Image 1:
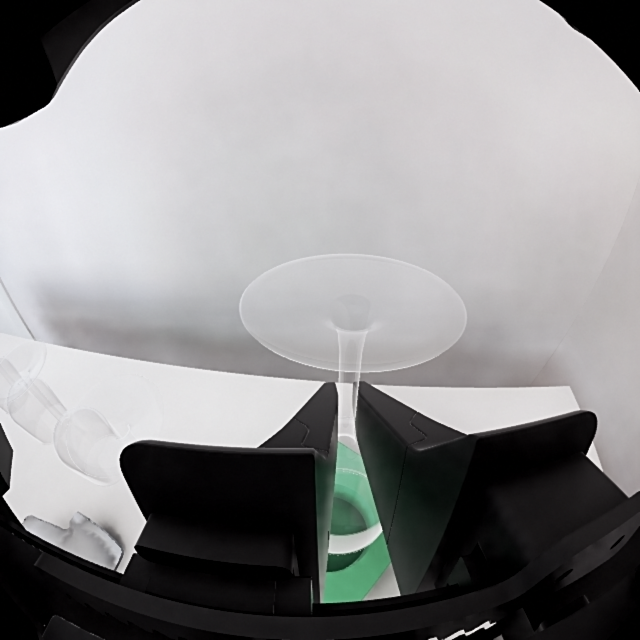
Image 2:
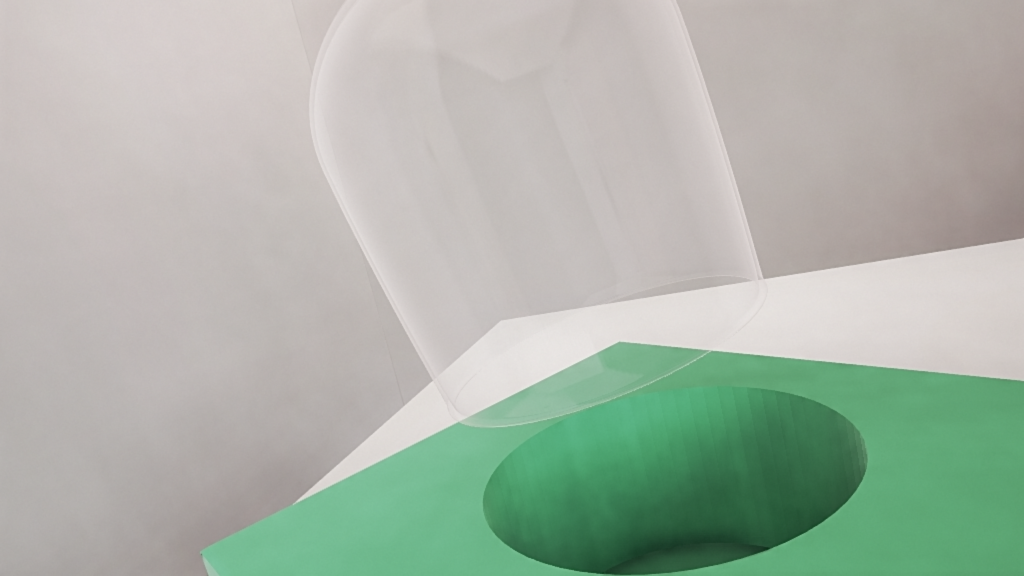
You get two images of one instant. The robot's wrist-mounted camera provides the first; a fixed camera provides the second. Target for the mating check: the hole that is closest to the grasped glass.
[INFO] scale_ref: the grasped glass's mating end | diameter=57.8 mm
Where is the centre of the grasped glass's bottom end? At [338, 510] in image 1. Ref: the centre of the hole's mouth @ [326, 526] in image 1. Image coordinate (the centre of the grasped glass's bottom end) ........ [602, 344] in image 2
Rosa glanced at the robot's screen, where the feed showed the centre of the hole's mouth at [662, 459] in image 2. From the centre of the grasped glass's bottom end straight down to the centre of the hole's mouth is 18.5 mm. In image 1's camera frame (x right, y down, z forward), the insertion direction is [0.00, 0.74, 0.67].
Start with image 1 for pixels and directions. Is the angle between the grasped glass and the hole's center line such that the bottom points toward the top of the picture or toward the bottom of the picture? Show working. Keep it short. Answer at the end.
Bottom at [338, 510]
50 mm back along its center line: [342, 468]
If it were straight, that would be at [344, 485]
The difference has a component of 17.9 px toward the top of the picture
At about 2.18 px/mm, that's 17.9 / 2.18 = 8.2 mm
Its back end leans asin(8.2 / 50) = 9° that way, so its bottom points toward the bottom of the picture
So: Down
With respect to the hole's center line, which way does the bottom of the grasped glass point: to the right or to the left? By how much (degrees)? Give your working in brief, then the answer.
Bottom at [338, 510]
50 mm back along its center line: [342, 468]
If it were straight, that would be at [344, 485]
The difference has a component of 1.1 px to the left
At about 2.4 px/mm, that's 1.1 / 2.4 = 0.5 mm
Its back end leans asin(0.5 / 50) = 1° that way, so its bottom points to the right
So: 1 degree right
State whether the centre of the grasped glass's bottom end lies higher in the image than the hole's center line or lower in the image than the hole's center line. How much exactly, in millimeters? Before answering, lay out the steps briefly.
Bottom at [338, 510], hole at [326, 526]
Gap along the axis ≈ 18.5 mm
Pushed straight in, it lands at [336, 516]
Its miss has a component of 9.9 px toward the top of the picture
Scale that way ≈ 1.52 px/mm
Offset = 9.9 / 1.52 = 6.5 mm
So: 6.5 mm higher
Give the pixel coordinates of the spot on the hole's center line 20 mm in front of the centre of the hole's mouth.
[327, 520]
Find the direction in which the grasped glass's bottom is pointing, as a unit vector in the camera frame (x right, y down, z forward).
[0.00, 0.84, 0.54]
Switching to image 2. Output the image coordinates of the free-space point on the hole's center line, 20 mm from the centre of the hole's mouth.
[636, 340]
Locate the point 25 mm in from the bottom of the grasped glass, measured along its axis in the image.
[543, 202]
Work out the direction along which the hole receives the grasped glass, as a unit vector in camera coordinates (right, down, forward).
[0.24, 0.95, 0.19]
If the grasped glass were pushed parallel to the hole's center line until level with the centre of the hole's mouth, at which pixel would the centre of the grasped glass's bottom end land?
[625, 447]
